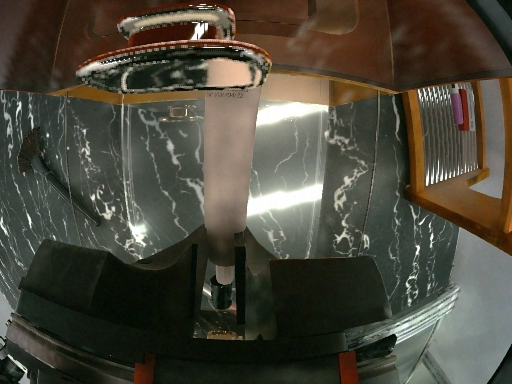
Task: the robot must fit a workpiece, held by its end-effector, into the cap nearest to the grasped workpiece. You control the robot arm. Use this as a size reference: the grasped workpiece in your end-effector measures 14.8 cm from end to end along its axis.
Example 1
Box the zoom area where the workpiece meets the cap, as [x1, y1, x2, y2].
[170, 210, 270, 310]
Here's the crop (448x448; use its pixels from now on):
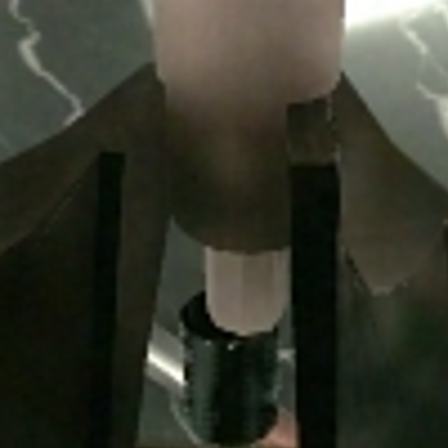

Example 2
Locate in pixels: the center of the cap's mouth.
x=230, y=314

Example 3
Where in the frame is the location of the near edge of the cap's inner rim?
x=230, y=339

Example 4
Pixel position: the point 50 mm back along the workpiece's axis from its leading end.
x=247, y=57

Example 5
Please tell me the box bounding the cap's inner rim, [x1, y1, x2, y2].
[188, 290, 272, 338]

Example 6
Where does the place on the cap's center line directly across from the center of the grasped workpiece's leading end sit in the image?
x=230, y=296

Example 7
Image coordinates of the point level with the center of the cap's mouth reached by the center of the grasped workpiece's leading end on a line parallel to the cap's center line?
x=245, y=325

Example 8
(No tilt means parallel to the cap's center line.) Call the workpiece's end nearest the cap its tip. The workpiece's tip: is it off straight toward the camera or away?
Away, by 10°.

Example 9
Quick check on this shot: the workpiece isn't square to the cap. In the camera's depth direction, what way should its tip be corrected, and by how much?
Toward the camera, 10°
